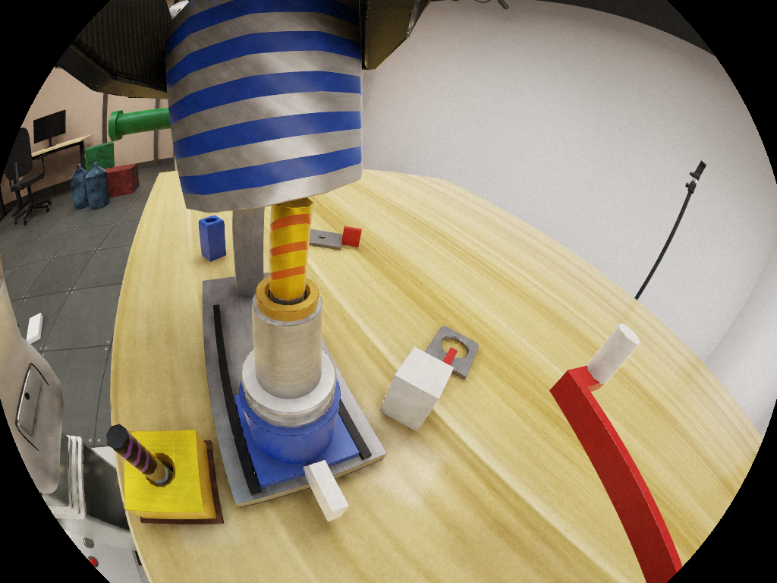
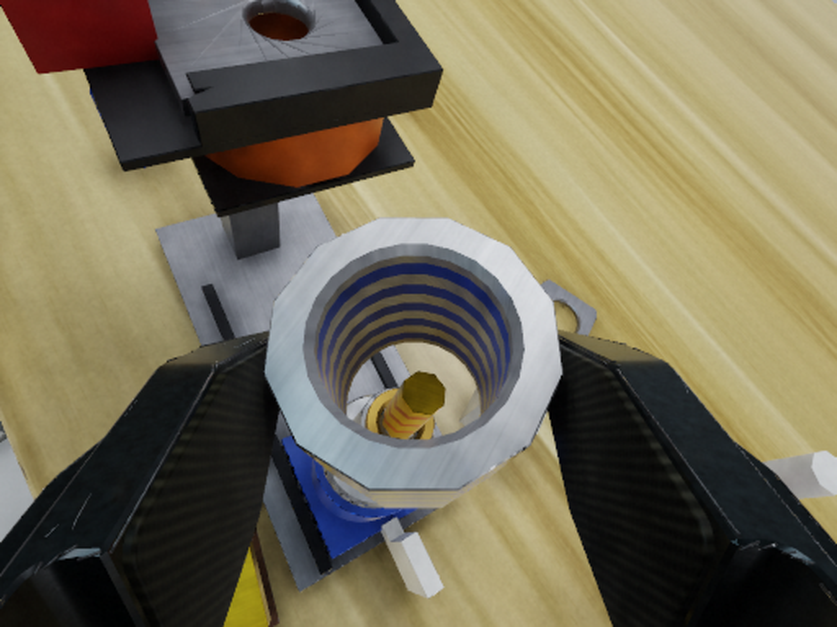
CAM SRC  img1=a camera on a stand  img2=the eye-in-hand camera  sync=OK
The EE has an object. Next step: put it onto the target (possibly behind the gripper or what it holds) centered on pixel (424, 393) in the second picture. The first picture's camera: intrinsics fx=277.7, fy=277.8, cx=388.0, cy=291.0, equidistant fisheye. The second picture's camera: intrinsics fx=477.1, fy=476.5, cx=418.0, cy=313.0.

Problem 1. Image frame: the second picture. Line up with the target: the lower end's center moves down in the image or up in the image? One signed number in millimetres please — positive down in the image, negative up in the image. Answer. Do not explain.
-5.3
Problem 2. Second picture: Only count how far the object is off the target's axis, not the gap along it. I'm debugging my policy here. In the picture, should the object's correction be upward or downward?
Upward
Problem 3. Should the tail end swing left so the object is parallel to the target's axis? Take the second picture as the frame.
no
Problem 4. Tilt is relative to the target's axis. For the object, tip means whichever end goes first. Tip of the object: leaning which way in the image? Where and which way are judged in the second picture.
Right
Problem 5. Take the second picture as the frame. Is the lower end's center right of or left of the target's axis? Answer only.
left
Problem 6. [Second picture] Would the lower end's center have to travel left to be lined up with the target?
no
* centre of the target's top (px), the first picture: (292, 200)
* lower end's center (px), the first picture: (274, 180)
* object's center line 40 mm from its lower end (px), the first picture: (265, 31)
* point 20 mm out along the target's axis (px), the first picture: (302, 130)
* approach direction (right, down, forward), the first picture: [-0.23, 0.80, 0.55]
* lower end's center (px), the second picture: (413, 405)
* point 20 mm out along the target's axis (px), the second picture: (445, 367)
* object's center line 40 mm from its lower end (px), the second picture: (413, 345)
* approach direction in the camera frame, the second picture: [-0.23, 0.43, 0.88]
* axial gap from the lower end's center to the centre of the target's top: 6.7 mm
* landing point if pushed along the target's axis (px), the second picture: (407, 412)
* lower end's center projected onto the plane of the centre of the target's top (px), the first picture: (272, 204)
